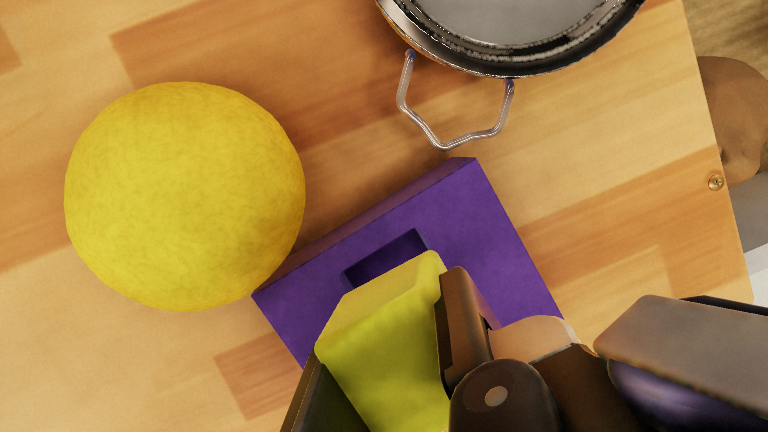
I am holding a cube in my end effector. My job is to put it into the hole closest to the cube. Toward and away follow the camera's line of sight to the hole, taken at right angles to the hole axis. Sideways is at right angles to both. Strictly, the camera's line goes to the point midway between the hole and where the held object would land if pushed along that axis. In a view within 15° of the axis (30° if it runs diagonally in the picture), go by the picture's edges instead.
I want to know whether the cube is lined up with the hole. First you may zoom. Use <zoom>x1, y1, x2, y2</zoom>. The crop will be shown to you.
<zoom>340, 170, 570, 400</zoom>
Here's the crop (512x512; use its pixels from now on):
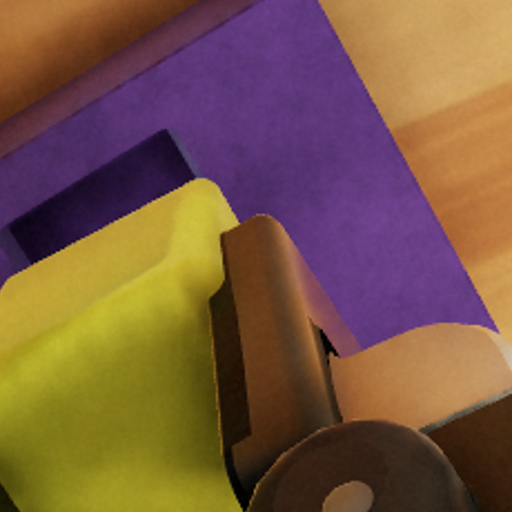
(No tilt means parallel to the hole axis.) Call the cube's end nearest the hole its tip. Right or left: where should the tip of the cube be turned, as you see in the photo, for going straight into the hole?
left
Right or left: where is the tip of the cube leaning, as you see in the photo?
right
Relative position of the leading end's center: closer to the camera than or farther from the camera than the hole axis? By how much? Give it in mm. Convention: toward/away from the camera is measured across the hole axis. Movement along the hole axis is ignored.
0 mm
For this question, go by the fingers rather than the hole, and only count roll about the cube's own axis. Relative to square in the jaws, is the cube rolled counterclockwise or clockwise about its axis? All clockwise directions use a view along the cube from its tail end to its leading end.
Clockwise
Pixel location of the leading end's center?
(163, 326)
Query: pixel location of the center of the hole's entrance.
(135, 263)
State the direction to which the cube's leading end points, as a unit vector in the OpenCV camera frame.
[0.12, -0.19, 0.97]
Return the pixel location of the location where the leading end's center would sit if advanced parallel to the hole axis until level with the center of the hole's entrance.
(133, 260)
